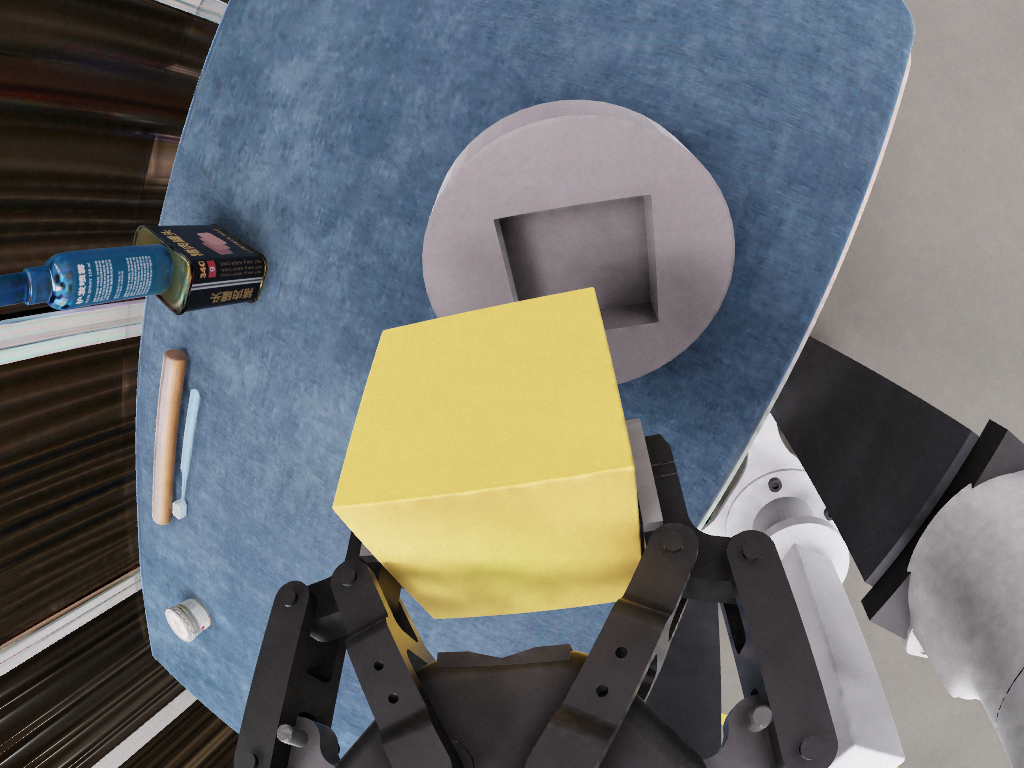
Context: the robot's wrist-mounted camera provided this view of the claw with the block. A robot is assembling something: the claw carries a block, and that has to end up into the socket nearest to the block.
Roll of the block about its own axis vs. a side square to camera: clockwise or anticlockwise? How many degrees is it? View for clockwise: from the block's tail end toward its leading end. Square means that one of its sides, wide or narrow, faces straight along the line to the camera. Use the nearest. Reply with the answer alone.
Anticlockwise, 13.7 deg
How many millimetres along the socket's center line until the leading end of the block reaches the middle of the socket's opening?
75.7 mm
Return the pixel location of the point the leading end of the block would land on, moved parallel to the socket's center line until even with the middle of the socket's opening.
[511, 277]
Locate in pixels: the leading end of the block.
[510, 387]
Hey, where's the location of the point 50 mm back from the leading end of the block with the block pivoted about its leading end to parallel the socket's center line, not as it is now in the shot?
[508, 505]
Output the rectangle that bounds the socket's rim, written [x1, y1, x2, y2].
[493, 194, 658, 342]
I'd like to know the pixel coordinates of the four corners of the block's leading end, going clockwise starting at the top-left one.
[382, 329], [593, 286], [616, 434], [448, 461]
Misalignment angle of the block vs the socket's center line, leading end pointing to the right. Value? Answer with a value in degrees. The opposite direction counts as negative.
-0.4
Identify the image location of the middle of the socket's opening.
[583, 273]
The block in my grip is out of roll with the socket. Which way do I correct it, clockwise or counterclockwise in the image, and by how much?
Clockwise, by 1.8°.
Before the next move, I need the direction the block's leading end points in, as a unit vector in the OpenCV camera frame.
[0.00, -0.68, 0.74]
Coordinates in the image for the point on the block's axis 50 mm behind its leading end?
[510, 505]
